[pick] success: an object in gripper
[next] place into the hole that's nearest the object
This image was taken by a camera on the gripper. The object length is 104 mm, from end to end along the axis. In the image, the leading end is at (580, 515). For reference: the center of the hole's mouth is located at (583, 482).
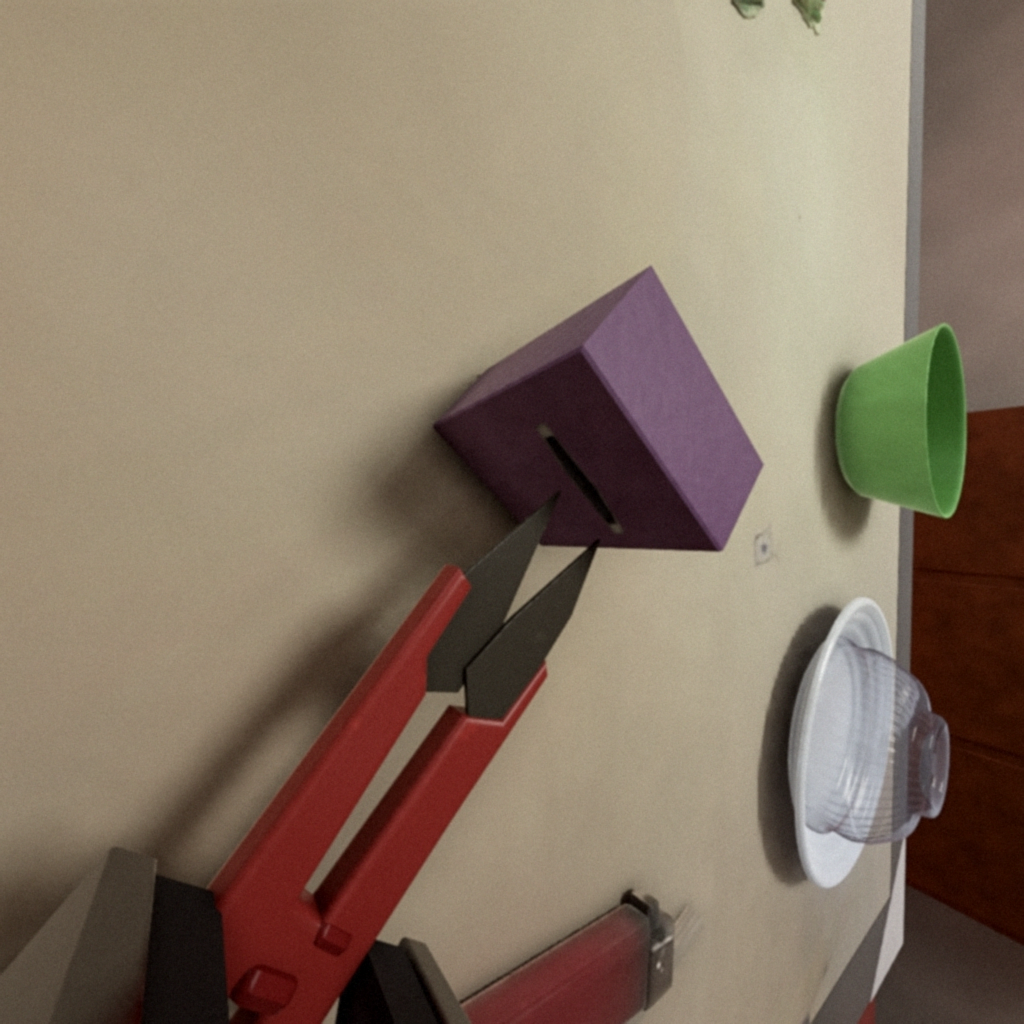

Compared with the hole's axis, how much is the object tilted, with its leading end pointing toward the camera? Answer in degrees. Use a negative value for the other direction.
0
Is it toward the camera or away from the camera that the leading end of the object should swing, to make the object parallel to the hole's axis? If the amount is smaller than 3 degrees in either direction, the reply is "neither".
neither
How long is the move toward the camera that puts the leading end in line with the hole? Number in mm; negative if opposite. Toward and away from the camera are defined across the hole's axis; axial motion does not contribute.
3
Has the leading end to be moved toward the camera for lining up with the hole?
Yes
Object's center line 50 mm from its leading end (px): (383, 800)
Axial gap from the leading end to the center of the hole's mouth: 4 mm
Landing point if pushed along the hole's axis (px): (590, 500)
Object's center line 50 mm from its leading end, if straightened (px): (386, 802)
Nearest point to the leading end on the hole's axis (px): (572, 498)
